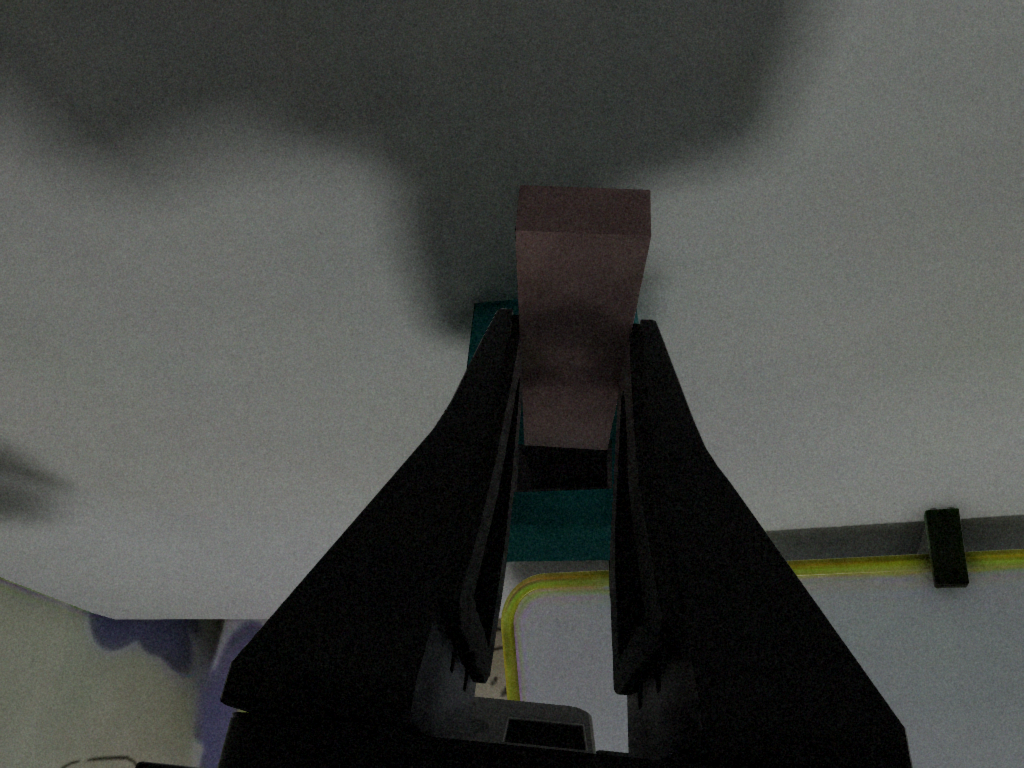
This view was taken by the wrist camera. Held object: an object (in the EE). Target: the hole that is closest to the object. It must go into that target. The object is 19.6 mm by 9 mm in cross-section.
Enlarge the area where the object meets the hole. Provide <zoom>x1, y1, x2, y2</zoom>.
<zoom>340, 220, 710, 590</zoom>
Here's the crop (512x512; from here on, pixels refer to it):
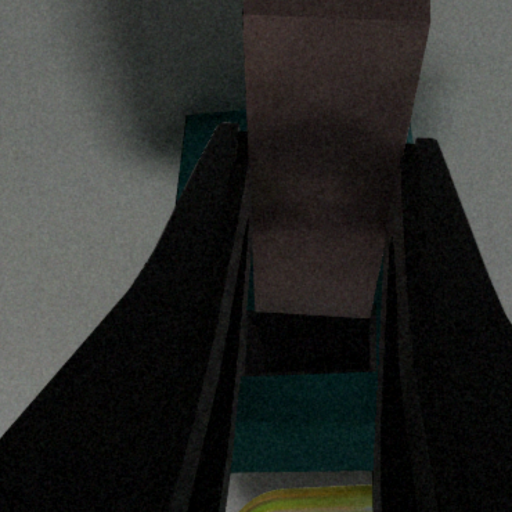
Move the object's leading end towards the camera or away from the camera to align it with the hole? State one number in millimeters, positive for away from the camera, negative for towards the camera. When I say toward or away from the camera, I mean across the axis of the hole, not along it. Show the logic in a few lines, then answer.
Leading end at (313,291), hole at (307,340)
Gap along the axis ≈ 14.3 mm
Pushed straight in, it lands at (326,329)
Its miss has a component of 4.2 px away from the camera
Scale that way ≈ 4.8 px/mm
Offset = 4.2 / 4.8 = 0.9 mm
So: -0.9
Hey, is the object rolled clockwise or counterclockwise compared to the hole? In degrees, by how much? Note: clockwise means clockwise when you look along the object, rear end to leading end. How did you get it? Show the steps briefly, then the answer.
Across its leading end, its midline runs from (256,288) to (370,294)
Matched to the hole, that would run from (256,289) to (370,293)
So it's rolled about 2° clockwise
So: 2 deg clockwise
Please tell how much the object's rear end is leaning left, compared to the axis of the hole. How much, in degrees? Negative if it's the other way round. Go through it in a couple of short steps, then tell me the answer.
Leading end at (313,291)
50 mm back along its center line: (326,126)
If it were straight, that would be at (249,107)
The difference has a component of 64.5 px right
At about 7.66 px/mm, that's 64.5 / 7.66 = 8.4 mm
Its rear end leans asin(8.4 / 50) = 10° that way, so its leading end points left
So: -10
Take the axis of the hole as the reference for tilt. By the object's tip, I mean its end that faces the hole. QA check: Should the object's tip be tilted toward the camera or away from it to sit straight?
The tip should be tilted 8° toward the camera.
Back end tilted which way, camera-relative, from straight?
Toward the camera.
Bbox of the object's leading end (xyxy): [255, 265, 370, 318]
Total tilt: 12 deg
